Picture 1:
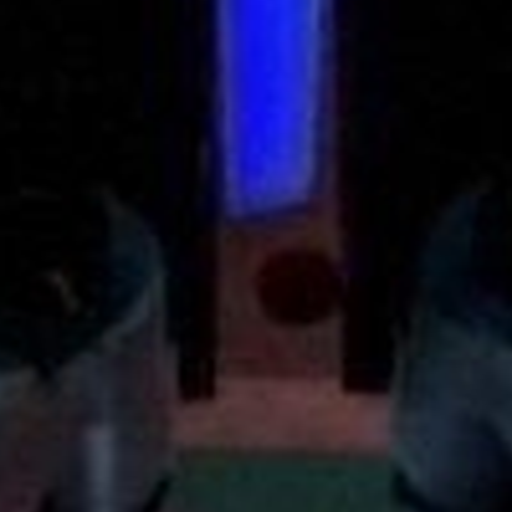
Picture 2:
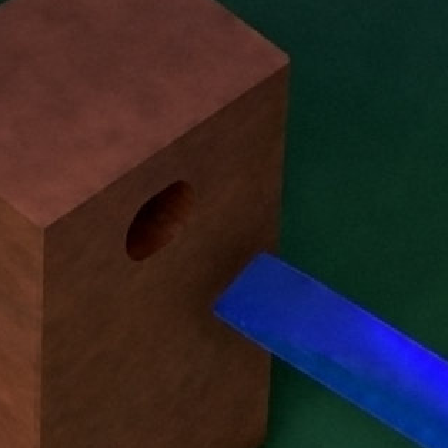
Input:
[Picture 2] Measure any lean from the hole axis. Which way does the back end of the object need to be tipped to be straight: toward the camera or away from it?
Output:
The back end needs to be tipped toward the camera.

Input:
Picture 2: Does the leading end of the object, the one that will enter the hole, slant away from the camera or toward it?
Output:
toward

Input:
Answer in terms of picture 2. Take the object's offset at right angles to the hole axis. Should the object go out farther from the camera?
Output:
No

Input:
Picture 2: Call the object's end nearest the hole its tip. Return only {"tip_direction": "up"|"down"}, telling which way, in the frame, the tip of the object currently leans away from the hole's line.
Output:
{"tip_direction": "down"}
